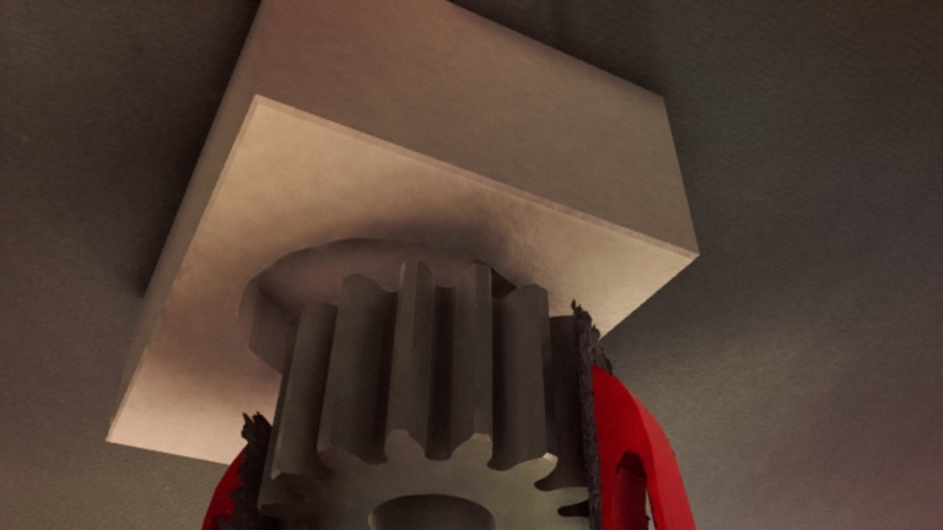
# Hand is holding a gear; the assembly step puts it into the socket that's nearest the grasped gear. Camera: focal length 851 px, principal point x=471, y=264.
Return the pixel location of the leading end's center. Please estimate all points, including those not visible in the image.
x=439, y=359
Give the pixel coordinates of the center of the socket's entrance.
x=385, y=329
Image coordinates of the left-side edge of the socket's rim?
x=237, y=326
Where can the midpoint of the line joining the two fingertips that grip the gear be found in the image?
x=421, y=405
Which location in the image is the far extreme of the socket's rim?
x=386, y=400
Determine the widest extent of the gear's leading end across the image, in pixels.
299 px
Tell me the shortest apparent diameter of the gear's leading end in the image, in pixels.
178 px
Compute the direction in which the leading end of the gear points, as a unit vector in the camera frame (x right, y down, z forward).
[0.01, -0.73, 0.68]
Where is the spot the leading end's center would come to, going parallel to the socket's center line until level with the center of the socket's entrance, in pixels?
x=439, y=314
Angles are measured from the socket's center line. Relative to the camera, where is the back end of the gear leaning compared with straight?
Toward the camera
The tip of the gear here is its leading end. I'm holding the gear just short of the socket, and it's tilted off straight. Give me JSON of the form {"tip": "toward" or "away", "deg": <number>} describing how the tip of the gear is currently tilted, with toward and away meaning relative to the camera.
{"tip": "away", "deg": 5}
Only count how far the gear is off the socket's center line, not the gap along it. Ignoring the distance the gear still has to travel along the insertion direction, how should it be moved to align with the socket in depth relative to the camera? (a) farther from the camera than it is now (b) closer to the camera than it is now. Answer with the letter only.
a
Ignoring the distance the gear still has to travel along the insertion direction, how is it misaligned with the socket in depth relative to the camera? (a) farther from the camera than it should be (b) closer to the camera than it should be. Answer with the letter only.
b
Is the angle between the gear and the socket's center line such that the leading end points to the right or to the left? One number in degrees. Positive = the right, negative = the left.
2
